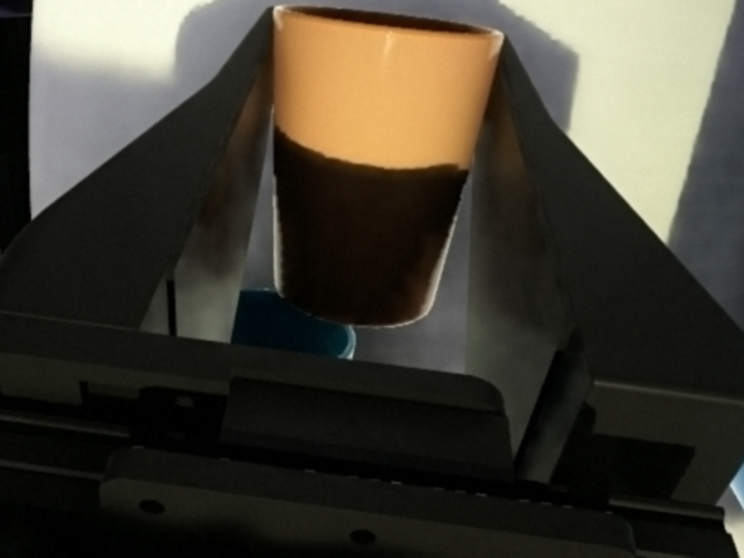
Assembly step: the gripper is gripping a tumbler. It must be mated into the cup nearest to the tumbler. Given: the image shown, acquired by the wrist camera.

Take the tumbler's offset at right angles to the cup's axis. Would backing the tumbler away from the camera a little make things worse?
No
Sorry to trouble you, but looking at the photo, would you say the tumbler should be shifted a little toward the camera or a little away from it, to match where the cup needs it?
away
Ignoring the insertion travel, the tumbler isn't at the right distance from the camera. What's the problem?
It's too close to the camera.
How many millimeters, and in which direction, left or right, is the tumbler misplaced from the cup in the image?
17 mm, right
